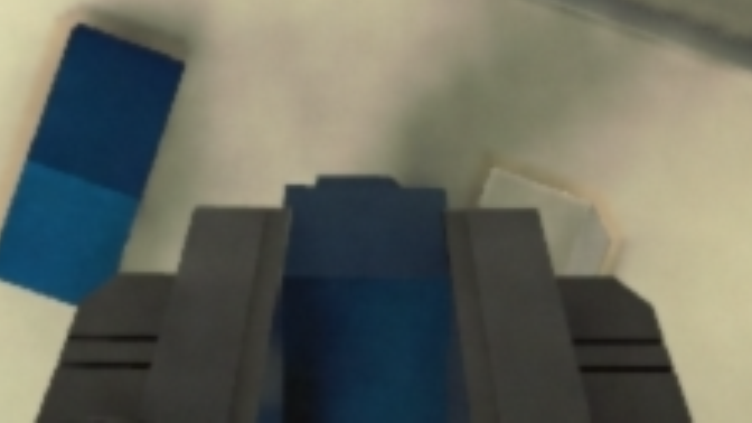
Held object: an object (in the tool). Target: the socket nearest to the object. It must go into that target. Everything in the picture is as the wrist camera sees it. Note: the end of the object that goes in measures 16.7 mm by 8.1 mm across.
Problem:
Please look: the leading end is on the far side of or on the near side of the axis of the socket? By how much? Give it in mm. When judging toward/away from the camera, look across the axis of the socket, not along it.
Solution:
5.5 mm to the near side
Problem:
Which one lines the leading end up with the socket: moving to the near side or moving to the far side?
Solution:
far side
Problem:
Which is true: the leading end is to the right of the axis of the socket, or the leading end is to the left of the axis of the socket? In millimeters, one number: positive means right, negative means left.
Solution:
-11.7
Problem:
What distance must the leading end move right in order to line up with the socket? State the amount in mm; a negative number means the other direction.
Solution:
+11.7
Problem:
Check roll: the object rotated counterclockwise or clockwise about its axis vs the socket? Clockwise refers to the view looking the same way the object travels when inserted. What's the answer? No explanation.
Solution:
counterclockwise
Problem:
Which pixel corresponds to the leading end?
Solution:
(366, 276)
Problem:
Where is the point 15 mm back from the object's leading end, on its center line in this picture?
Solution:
(366, 357)
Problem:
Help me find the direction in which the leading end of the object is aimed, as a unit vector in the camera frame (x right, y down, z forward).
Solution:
[0.01, -0.19, 0.98]
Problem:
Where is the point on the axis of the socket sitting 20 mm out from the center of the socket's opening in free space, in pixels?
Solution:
(531, 410)
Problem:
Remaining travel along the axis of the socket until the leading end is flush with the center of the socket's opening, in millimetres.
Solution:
6.5 mm
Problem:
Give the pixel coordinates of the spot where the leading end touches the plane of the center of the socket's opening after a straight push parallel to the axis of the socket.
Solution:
(367, 245)
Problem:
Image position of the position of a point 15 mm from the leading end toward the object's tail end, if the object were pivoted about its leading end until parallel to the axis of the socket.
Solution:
(364, 357)
